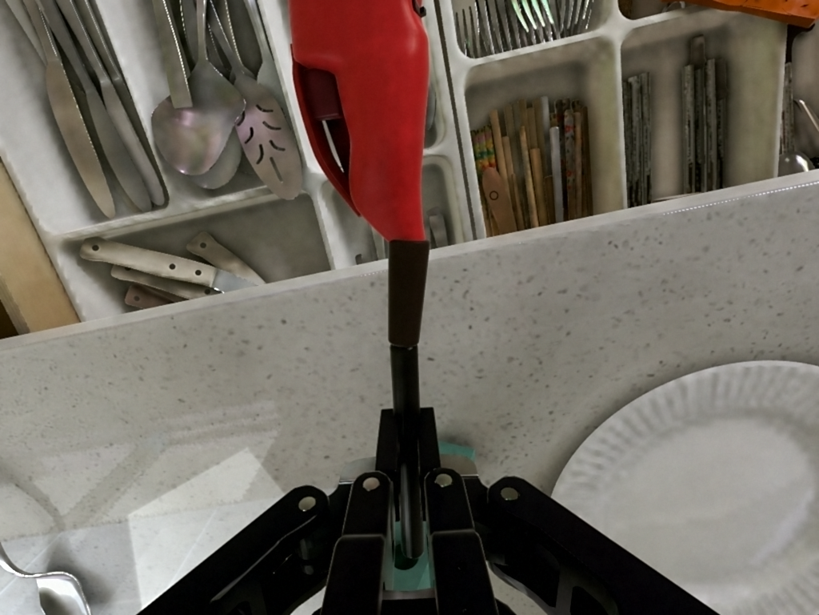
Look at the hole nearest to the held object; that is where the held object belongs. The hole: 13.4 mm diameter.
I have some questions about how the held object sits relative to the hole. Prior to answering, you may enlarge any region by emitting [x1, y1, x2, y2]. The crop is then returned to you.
[360, 490, 460, 590]
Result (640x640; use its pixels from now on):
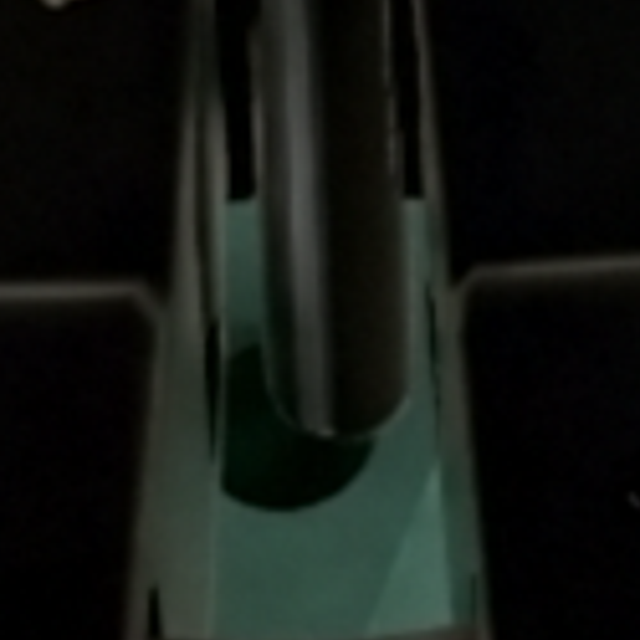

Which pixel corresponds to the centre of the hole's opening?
[284, 421]

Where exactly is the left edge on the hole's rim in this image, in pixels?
[189, 428]

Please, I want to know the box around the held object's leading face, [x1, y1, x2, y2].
[268, 323, 414, 455]

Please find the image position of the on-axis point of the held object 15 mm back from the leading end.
[333, 222]

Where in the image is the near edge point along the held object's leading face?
[345, 456]

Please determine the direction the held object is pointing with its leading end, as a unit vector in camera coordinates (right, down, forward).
[0.04, 0.95, 0.31]

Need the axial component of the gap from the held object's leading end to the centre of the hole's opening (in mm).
3 mm

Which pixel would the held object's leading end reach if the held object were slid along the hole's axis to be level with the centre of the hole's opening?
[342, 416]

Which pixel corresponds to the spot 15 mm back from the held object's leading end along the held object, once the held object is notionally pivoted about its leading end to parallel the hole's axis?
[335, 221]

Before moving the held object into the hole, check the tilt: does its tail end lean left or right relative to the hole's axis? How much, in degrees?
0 degrees
